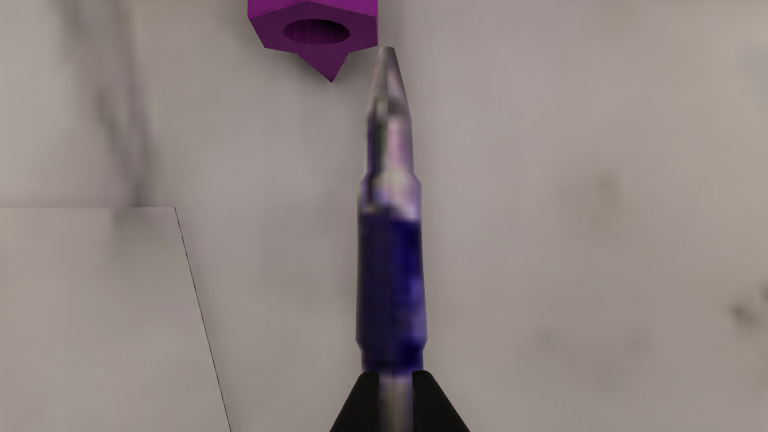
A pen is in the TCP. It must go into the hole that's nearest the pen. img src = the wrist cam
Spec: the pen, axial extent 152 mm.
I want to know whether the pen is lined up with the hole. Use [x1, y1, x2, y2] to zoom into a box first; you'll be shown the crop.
[200, 0, 550, 350]
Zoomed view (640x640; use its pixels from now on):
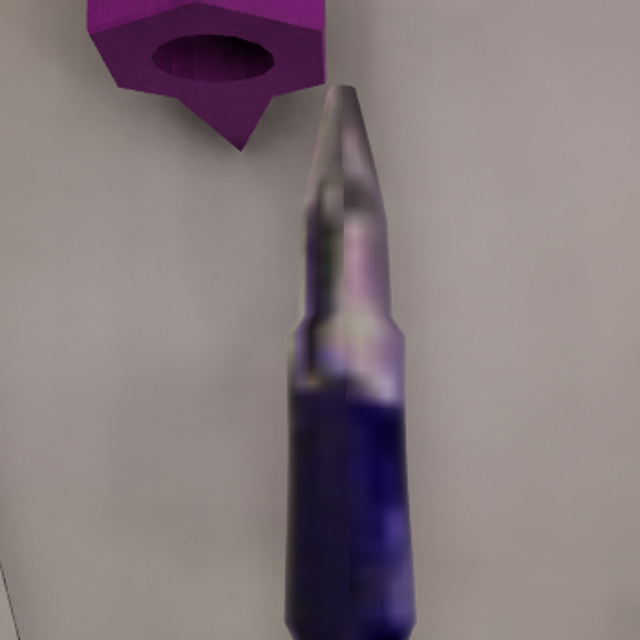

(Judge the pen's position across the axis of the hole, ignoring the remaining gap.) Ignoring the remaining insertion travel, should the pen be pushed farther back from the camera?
Yes.

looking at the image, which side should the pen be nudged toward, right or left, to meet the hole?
left

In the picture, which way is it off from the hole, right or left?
right

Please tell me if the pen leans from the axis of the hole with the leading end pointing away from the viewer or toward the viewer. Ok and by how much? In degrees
Toward, 1.3 degrees
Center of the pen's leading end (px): [341, 88]
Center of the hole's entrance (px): [213, 60]
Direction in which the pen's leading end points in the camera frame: [-0.02, -1.00, 0.08]
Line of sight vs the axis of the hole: 66.7 degrees
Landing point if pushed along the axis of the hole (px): [340, 38]
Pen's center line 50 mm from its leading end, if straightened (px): [348, 573]
